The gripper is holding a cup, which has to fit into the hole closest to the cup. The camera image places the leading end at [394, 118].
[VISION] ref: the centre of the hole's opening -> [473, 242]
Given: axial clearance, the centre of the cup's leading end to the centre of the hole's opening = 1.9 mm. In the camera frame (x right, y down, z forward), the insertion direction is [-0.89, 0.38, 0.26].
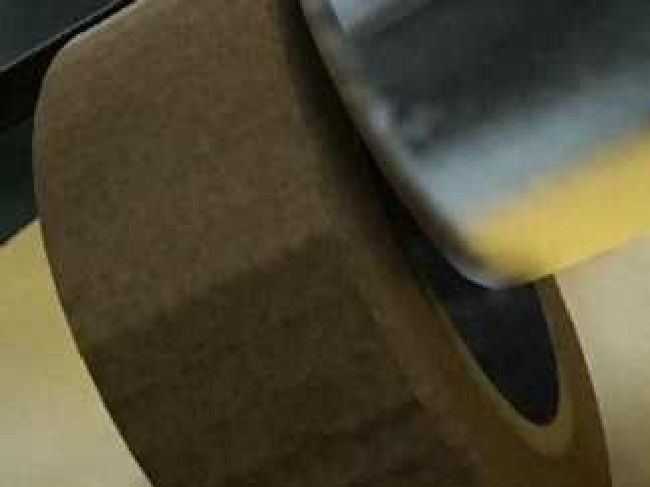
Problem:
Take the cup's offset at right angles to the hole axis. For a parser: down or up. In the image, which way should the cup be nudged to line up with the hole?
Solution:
down
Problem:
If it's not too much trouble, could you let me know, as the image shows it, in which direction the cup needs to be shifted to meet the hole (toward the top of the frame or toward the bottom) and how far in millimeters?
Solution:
Toward the bottom of the frame, 19 mm
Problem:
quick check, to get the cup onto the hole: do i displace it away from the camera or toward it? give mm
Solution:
away from the camera, 17 mm
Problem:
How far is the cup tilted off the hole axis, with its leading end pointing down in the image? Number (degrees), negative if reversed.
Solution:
2.2
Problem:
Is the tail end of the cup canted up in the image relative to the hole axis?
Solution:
yes
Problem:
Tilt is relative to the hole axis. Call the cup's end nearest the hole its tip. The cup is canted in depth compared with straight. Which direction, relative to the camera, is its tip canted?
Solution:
Toward the camera
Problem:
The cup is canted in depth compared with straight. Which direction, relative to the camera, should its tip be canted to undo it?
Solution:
Away from the camera
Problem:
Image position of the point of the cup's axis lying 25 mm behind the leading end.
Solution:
[571, 19]
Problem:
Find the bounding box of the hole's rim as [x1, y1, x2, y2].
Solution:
[367, 55, 559, 424]
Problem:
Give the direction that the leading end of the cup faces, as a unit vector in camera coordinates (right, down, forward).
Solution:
[-0.88, 0.43, 0.21]
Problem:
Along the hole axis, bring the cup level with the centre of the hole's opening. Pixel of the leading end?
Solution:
[381, 125]
